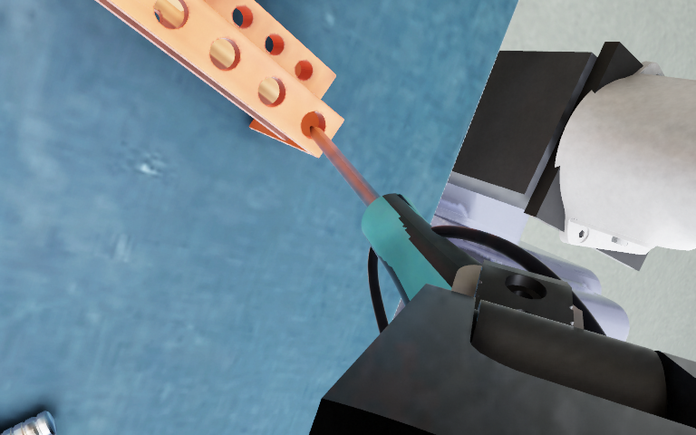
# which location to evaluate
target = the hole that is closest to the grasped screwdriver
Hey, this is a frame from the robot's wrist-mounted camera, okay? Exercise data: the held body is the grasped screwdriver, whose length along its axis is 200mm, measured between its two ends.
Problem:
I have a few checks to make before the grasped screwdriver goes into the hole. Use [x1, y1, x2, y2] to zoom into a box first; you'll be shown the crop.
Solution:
[260, 80, 360, 180]
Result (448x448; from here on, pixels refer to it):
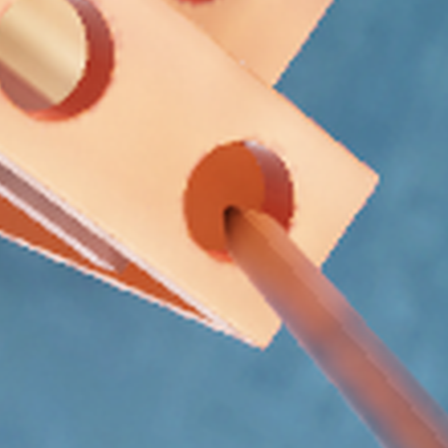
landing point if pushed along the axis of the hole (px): [228, 212]
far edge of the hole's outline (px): [292, 219]
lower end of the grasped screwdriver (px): [231, 213]
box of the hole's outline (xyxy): [185, 141, 294, 262]
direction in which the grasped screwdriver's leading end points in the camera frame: [-0.31, -0.45, 0.84]
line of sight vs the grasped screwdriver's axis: 23 deg
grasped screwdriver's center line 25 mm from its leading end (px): [299, 293]
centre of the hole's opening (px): [241, 202]

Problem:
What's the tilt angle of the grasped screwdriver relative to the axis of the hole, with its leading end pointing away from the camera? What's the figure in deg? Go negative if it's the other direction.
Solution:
+6

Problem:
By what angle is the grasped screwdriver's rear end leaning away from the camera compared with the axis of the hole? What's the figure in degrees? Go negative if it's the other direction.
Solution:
-6
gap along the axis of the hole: 0.8 mm

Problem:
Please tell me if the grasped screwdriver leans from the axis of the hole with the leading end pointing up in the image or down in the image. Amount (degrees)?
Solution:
12 deg up

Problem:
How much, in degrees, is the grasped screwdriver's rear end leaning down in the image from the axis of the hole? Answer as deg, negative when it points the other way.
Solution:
+12
